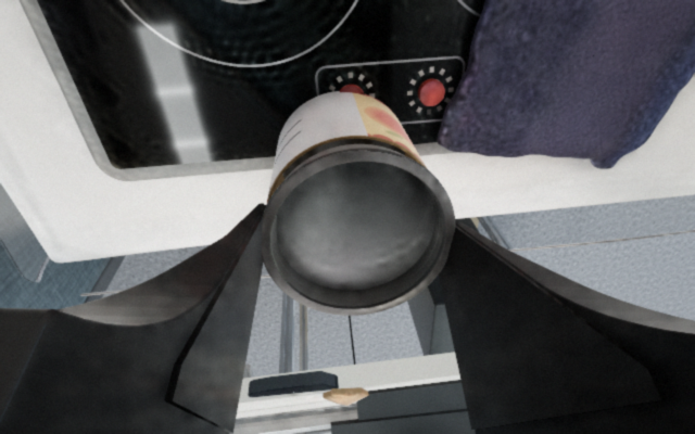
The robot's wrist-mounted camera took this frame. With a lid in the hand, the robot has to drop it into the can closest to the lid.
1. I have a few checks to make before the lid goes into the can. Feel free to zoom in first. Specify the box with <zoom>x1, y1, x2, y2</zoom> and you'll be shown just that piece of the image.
<zoom>210, 60, 480, 330</zoom>
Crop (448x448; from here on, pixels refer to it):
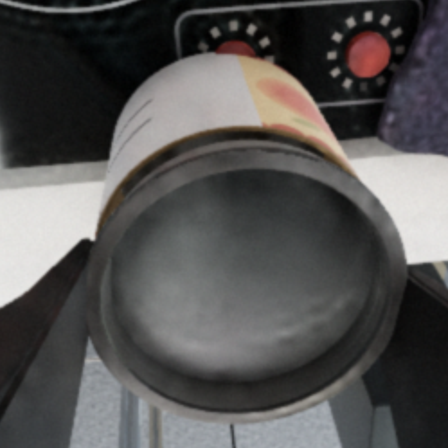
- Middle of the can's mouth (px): [237, 257]
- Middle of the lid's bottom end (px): [241, 272]
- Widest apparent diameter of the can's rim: 274 px
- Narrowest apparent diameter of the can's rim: 224 px
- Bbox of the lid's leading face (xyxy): [99, 138, 378, 380]
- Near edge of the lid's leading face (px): [216, 141]
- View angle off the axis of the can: 35°
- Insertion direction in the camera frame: [-0.10, -0.57, 0.82]
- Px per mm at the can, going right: 4.4
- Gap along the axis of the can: 7.1 mm
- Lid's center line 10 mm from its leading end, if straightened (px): [247, 301]
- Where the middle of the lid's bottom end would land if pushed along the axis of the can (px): [238, 254]
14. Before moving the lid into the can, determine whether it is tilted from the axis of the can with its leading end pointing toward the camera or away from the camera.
Away
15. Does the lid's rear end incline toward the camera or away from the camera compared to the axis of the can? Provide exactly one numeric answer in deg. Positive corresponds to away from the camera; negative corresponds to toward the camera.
-5
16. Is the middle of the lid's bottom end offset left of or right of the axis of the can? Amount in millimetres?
0.3 mm right
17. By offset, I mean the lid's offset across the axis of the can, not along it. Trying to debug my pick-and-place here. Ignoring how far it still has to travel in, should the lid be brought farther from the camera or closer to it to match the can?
Farther
